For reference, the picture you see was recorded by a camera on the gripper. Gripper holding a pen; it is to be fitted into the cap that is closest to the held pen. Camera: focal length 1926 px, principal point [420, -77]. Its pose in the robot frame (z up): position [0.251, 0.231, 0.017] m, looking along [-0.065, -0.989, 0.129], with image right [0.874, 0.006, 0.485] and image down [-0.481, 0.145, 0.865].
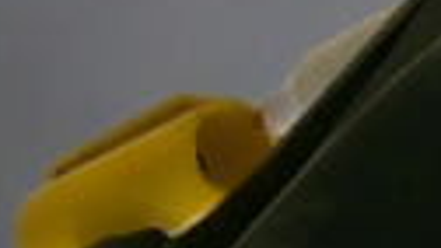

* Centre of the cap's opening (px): [233, 148]
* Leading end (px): [255, 126]
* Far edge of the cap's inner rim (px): [267, 131]
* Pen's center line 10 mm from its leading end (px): [310, 99]
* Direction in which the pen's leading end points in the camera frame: [-0.58, 0.34, 0.74]
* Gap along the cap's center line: 9 mm
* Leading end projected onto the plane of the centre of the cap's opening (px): [208, 150]
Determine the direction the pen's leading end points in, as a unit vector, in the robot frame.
[-0.72, -0.68, 0.11]
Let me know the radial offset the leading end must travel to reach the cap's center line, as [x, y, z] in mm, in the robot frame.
[1.9, -1.8, 1.4]
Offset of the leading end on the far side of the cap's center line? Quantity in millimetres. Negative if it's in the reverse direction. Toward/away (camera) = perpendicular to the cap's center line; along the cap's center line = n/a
-3
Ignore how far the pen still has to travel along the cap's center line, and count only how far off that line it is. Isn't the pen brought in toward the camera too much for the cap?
Yes
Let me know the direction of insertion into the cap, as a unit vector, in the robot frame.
[-0.72, -0.69, 0.11]
